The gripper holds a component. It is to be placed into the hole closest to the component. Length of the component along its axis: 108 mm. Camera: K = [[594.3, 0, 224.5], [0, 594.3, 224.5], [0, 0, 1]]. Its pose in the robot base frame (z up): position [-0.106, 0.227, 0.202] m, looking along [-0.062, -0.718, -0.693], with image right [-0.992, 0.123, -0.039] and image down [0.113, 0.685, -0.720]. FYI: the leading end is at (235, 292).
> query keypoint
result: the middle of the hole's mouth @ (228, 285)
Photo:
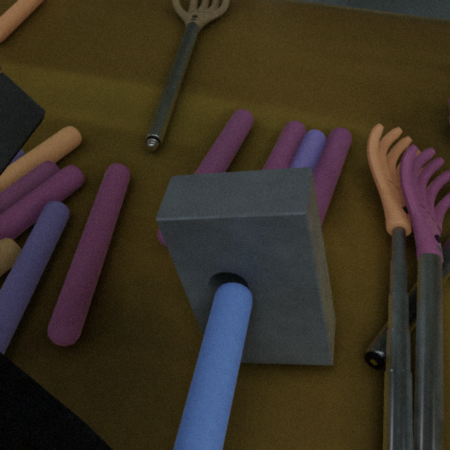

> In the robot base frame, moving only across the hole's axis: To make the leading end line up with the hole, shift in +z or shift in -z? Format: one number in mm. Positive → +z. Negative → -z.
0.2
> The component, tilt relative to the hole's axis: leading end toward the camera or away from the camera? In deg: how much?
0°
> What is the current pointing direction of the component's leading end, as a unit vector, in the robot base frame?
[-0.31, -0.95, -0.01]
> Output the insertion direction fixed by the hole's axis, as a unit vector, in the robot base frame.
[-0.30, -0.96, 0.00]
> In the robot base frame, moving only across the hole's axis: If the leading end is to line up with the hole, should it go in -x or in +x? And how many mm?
+x, 2.5 mm
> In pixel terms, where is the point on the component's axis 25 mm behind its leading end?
(220, 354)
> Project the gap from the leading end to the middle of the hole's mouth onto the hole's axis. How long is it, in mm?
2.5 mm
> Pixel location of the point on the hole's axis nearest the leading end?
(227, 291)
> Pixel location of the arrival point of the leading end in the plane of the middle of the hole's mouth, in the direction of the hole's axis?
(236, 286)
